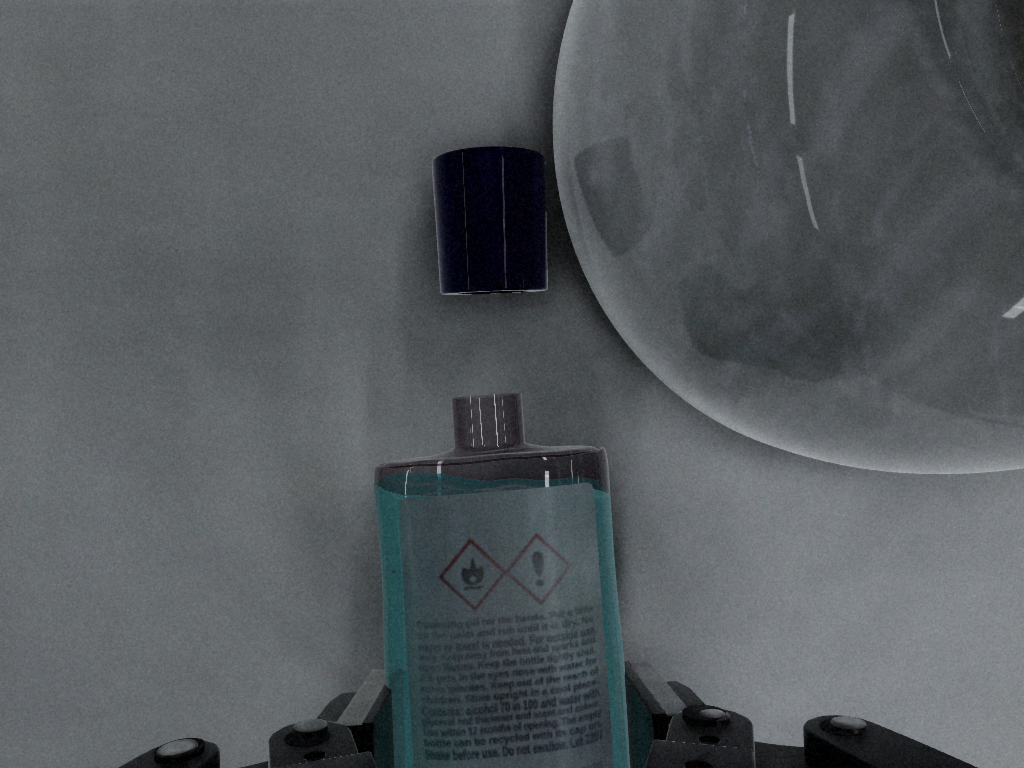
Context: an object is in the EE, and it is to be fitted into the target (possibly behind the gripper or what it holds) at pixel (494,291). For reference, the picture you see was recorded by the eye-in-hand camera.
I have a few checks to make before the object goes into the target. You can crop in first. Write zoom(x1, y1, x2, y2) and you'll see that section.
zoom(220, 130, 770, 680)
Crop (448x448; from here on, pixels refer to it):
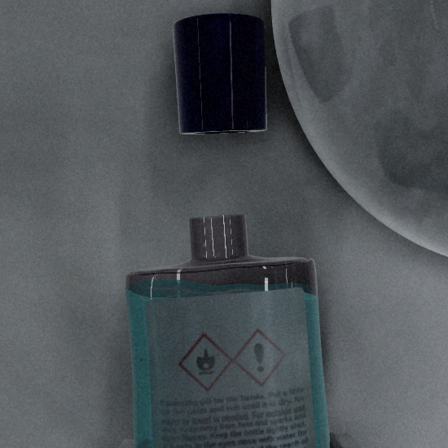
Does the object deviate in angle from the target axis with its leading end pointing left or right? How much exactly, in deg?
left, 1°
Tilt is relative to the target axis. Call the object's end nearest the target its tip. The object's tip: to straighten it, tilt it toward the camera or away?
Toward, by 8°.
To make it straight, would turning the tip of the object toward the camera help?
Yes
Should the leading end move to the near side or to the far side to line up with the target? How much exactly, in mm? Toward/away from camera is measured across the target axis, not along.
Hard to tell from this view: probably between 22.0 mm to the near side and 3.0 mm to the far side. A closer look or another angle would help.
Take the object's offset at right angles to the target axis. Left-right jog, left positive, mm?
-2.9 mm
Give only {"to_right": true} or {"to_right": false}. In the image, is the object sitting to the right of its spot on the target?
{"to_right": false}
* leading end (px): (217, 216)
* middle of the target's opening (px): (223, 131)
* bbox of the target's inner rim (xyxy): [193, 129, 253, 133]
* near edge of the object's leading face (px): (216, 215)
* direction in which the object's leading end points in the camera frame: [-0.07, -1.00, 0.05]
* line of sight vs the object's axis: 88°
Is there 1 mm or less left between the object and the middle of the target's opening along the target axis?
no
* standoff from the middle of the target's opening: 21.9 mm
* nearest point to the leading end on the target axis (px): (228, 217)
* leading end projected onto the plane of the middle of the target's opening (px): (211, 132)
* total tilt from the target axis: 8°
